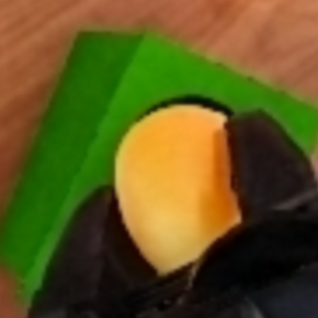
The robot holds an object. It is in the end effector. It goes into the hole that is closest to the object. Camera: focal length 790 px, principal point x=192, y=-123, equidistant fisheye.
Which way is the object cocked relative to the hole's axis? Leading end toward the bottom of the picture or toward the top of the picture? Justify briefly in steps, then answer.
Leading end at x=185, y=168
30 mm back along its center line: x=184, y=224
If it were straight, that would be at x=189, y=181
The difference has a component of 44.2 px toward the bottom of the picture
At about 4.5 px/mm, that's 44.2 / 4.5 = 9.8 mm
Its rear end leans asin(9.8 / 30) = 19° that way, so its leading end points toward the top of the picture
So: Up
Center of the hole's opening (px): x=191, y=162
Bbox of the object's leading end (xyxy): [116, 104, 254, 227]
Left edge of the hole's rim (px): x=122, y=162
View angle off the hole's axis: 6°
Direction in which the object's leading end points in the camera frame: [0.00, -0.06, 1.00]
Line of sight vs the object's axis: 25°
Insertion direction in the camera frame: [-0.03, 0.27, 0.96]
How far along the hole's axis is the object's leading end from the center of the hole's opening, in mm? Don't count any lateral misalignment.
Can't tell exactly from nearly end-on: probably 0 to 15 mm. A look from the side would settle it.
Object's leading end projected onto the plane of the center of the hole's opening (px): x=184, y=164
